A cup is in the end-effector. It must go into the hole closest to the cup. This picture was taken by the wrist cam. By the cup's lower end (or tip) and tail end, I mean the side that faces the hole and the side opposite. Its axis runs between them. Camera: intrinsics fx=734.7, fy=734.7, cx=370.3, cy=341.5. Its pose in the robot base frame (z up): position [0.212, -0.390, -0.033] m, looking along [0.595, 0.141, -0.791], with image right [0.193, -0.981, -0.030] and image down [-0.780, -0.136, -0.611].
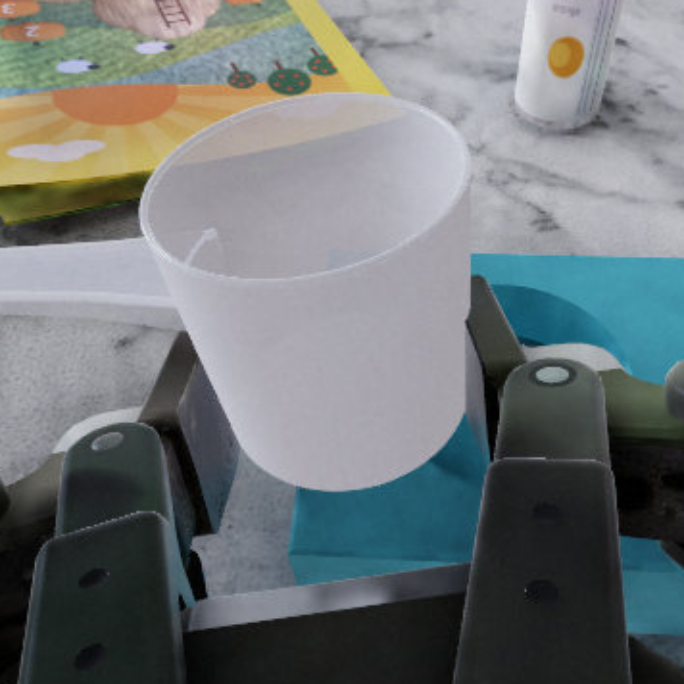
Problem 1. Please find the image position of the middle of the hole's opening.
x=507, y=376
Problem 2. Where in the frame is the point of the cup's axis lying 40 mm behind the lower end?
x=312, y=218
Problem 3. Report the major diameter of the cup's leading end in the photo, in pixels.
239 px
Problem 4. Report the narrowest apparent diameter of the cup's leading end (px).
182 px
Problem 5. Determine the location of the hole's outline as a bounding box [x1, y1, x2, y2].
[383, 284, 634, 490]
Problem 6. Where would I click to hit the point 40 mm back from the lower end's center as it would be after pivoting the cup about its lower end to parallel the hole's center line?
x=335, y=236
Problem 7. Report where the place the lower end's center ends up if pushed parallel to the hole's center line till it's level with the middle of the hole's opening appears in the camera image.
x=351, y=411
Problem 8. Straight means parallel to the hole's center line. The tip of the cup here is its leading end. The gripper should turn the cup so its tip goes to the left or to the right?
So the tip goes to the left.
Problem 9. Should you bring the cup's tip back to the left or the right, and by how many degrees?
The left, 6°
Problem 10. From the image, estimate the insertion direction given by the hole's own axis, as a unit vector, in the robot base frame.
[0.00, 0.00, -1.00]
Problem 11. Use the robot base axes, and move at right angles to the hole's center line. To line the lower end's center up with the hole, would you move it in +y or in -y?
-y
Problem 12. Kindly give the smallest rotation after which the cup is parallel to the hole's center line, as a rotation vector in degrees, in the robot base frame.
[6, -5, 0]
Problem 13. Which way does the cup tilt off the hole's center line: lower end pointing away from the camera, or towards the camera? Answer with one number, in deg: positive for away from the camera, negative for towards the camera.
-6
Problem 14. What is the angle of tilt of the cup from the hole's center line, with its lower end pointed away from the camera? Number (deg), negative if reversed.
-6
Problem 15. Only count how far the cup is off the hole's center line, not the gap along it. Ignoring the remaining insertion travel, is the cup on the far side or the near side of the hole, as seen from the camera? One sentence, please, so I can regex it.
It is on the near side.
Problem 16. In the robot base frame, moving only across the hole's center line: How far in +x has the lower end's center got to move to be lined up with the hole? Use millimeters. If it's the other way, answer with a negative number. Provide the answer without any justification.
13.2
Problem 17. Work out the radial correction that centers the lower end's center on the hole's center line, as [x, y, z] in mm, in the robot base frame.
[13.2, -28.8, 0.0]
